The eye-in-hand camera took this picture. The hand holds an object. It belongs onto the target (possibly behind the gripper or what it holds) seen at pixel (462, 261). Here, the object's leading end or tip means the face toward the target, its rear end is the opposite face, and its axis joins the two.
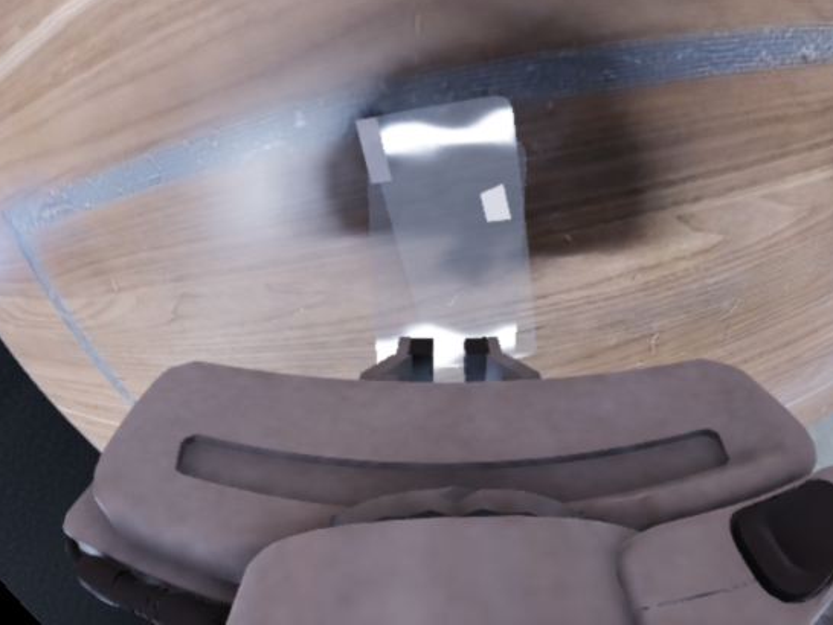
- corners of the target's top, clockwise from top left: [354, 119], [511, 92], [537, 355], [429, 370]
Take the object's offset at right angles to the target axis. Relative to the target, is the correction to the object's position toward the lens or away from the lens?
Toward the lens
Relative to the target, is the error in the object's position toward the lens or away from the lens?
Away from the lens
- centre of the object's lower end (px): [445, 321]
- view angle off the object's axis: 29 deg
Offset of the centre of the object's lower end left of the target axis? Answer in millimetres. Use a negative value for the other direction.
8
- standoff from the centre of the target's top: 34 mm
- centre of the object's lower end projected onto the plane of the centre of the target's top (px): [445, 273]
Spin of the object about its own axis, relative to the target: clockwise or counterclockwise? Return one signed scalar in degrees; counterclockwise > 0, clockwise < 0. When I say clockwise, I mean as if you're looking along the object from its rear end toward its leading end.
-11
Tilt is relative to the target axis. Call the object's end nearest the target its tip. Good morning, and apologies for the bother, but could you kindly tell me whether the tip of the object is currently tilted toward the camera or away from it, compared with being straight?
Away
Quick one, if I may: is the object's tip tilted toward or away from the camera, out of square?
Away
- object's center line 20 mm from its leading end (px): [445, 346]
